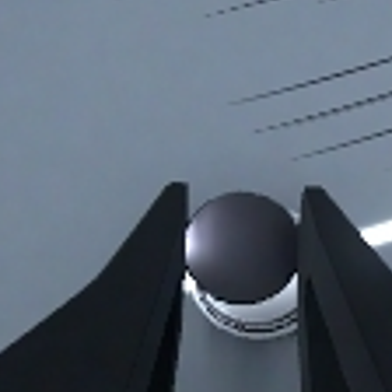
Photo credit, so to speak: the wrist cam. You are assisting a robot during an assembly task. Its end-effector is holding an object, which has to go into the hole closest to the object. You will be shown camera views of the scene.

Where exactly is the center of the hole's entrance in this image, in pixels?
(255, 266)

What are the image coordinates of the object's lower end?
(242, 249)

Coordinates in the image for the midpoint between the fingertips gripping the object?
(243, 211)

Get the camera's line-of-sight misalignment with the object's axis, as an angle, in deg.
10

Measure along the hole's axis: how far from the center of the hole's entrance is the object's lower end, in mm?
Hard to tell from nearly end-on: probably 9 to 24 mm. A look from the side would settle it.

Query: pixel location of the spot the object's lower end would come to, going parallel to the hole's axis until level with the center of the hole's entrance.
(257, 266)
